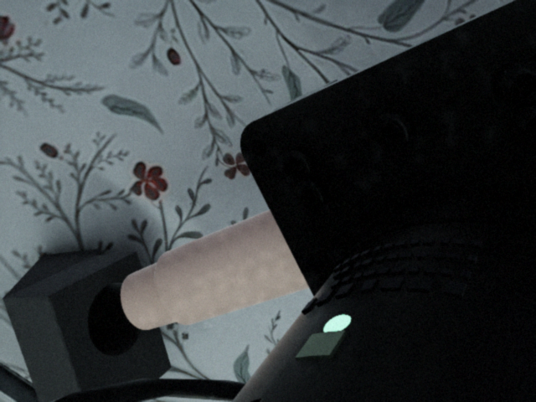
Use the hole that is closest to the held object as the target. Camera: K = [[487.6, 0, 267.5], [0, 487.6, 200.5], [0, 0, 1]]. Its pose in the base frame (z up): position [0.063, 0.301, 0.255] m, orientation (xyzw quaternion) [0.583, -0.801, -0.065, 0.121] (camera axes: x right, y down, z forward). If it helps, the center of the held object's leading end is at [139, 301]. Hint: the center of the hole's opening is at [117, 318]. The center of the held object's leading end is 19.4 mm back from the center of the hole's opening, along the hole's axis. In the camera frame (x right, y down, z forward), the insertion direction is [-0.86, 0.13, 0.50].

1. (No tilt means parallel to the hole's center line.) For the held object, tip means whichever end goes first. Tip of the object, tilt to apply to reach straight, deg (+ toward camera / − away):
-5°

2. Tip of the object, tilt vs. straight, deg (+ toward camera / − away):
5°

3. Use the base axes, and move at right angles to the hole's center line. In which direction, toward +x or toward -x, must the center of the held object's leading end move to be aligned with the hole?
-x

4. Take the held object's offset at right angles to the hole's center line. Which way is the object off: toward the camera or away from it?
Toward the camera, 5.6 mm.

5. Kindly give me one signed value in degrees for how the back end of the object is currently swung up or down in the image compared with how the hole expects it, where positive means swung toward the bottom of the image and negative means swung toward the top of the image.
-14°

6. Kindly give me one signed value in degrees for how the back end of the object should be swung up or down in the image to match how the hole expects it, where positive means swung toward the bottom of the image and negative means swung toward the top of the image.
+14°

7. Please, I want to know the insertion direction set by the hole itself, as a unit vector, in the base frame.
[0.00, 0.83, -0.55]

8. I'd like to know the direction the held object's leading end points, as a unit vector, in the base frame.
[-0.16, 0.92, -0.36]

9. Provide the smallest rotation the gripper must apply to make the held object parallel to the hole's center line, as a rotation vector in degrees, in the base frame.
[-12, -5, -8]
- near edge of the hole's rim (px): [87, 319]
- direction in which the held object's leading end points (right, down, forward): [-0.87, 0.35, 0.35]
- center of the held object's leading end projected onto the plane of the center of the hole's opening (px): [108, 302]
